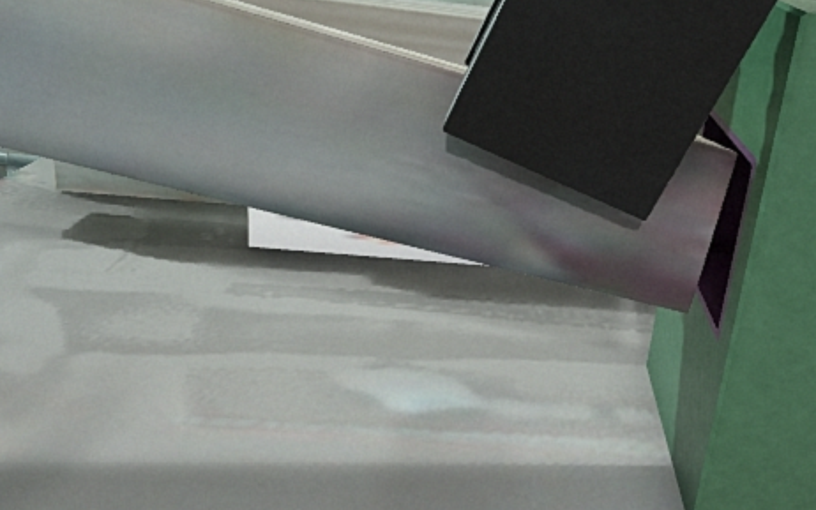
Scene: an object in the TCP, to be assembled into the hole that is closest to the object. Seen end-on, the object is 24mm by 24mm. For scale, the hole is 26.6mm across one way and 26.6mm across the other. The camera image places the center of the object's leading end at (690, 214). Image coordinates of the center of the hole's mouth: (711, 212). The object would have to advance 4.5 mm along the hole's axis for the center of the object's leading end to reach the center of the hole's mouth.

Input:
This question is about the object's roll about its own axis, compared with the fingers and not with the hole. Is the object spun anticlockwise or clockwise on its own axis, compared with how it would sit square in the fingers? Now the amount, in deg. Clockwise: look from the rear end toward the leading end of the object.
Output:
Anticlockwise, 13°
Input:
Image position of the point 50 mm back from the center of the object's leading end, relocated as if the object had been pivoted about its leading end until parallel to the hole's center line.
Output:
(361, 185)
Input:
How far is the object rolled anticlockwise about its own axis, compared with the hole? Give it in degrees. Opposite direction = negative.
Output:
12
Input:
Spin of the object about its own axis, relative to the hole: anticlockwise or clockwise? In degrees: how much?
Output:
Anticlockwise, 12°
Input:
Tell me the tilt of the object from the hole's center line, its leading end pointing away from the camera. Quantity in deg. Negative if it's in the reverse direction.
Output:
4
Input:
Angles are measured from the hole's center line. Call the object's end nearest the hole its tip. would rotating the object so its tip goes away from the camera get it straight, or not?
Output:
no
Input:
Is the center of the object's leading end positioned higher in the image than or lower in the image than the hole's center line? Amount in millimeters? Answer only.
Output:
Lower, 0.7 mm
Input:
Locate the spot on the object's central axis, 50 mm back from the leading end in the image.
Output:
(371, 129)
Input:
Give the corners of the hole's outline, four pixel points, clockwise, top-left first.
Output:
(707, 110), (752, 165), (717, 330), (681, 248)
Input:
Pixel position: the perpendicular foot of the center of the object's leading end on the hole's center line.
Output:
(685, 210)
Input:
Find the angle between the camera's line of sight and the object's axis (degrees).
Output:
71°
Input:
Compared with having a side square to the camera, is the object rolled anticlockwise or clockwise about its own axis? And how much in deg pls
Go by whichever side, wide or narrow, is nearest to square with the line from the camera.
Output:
Clockwise, 9°
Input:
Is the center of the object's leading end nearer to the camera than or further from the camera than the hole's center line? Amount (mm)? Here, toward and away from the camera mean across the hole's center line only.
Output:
Nearer, 3.4 mm
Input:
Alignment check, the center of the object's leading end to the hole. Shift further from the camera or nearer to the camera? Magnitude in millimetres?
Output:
Further, 3.4 mm
